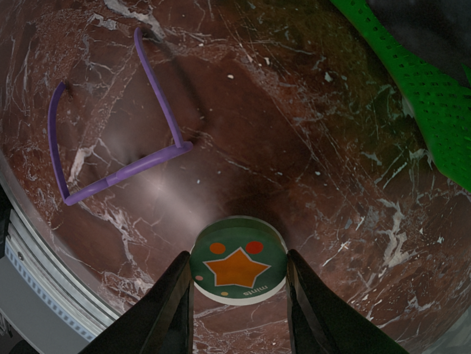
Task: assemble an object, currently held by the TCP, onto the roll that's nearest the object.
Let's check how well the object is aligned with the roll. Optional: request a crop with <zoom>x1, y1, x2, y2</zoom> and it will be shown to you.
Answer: <zoom>80, 40, 370, 330</zoom>
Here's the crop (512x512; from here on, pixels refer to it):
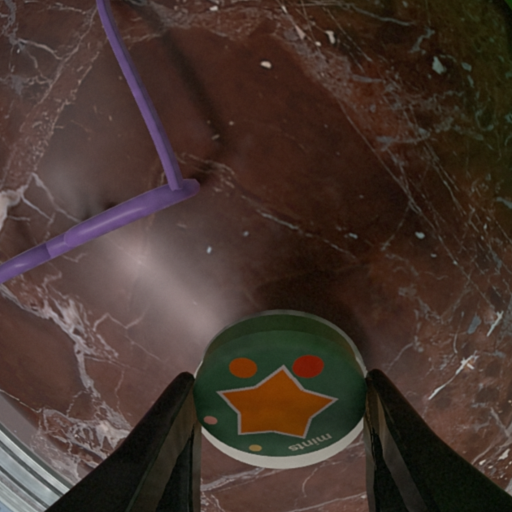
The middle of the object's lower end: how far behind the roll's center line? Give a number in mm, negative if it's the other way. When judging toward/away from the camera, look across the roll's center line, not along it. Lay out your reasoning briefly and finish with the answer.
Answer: Leading end at (279, 373), roll at (281, 407)
Gap along the axis ≈ 22.8 mm
Pushed straight on, it lands at (279, 339)
Its miss has a component of 68.7 px toward the viewer
Scale that way ≈ 2.22 px/mm
Offset = 68.7 / 2.22 = 30.9 mm
So: -30.9
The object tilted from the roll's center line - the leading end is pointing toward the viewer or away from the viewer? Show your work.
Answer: Leading end at (279, 373)
10 mm back along its center line: (280, 398)
If it were straight, that would be at (279, 393)
The difference has a component of 6.1 px away from the viewer
At about 2.85 px/mm, that's 6.1 / 2.85 = 2.1 mm
Its back end leans asin(2.1 / 10) = 12° that way, so its leading end points toward the viewer
So: toward
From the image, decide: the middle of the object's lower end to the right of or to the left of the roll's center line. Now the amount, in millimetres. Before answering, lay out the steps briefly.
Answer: Leading end at (279, 373), roll at (281, 407)
Gap along the axis ≈ 22.8 mm
Pushed straight on, it lands at (279, 339)
Its miss has a component of 1.5 px to the left
Scale that way ≈ 2.71 px/mm
Offset = 1.5 / 2.71 = 0.6 mm
So: left, 0.6 mm
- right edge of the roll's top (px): (372, 404)
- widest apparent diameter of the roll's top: 182 px
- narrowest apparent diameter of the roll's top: 142 px
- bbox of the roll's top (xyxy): [190, 326, 372, 468]
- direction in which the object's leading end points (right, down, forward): [0.00, -0.42, 0.91]
